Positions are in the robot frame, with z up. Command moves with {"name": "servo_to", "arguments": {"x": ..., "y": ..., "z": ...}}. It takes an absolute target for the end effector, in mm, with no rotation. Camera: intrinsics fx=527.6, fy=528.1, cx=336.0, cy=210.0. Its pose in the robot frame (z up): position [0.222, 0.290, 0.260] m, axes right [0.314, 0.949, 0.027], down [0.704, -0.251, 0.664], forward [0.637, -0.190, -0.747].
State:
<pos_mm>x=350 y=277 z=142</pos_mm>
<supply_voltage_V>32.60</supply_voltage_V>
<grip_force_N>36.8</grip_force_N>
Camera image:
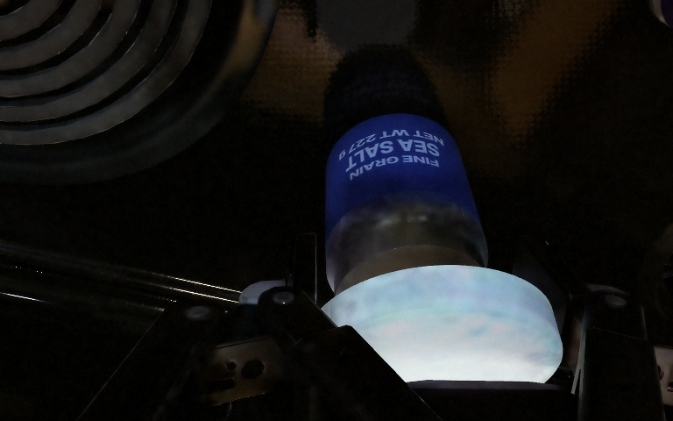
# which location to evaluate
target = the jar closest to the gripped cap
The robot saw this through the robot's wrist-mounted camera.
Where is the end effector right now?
x=350 y=277 z=142
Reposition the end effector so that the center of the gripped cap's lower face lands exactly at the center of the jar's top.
{"name": "servo_to", "arguments": {"x": 384, "y": 270, "z": 103}}
